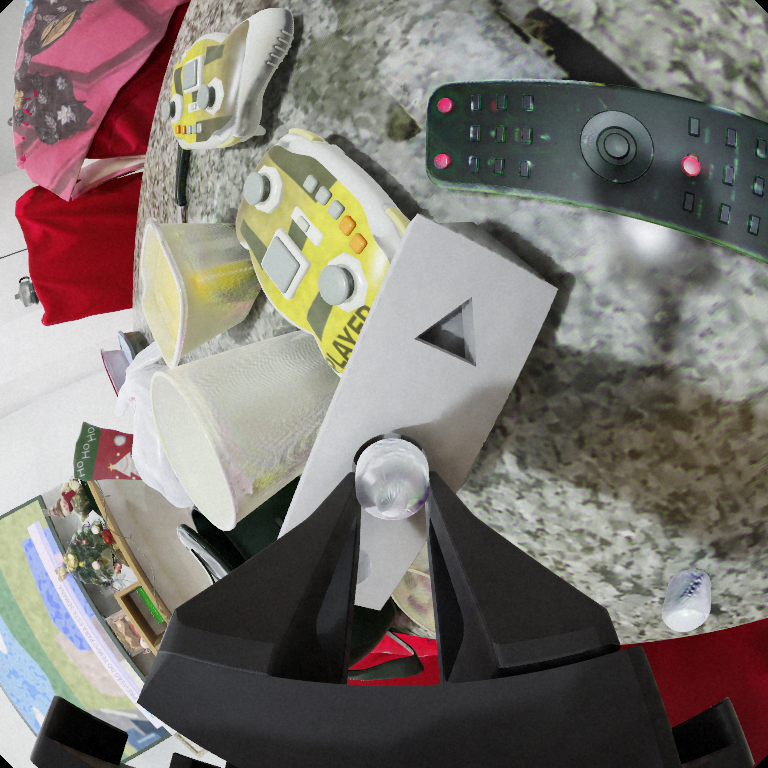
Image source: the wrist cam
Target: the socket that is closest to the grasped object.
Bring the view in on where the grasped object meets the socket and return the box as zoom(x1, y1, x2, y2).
zoom(320, 370, 480, 530)
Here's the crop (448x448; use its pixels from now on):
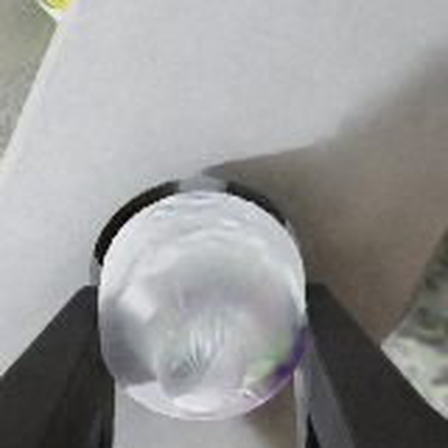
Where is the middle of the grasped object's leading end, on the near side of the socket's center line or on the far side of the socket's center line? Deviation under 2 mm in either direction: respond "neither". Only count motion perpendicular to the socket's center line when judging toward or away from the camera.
Near side
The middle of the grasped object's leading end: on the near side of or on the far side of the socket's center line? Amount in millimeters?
Near side, 3 mm
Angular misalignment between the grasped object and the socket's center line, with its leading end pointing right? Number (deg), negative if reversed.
6
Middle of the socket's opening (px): [196, 275]
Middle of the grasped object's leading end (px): [203, 279]
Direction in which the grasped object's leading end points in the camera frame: [0.03, -0.26, 0.96]
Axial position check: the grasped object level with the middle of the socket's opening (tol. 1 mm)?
No
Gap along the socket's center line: 6 mm
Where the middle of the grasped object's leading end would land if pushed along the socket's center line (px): [198, 255]
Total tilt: 6°
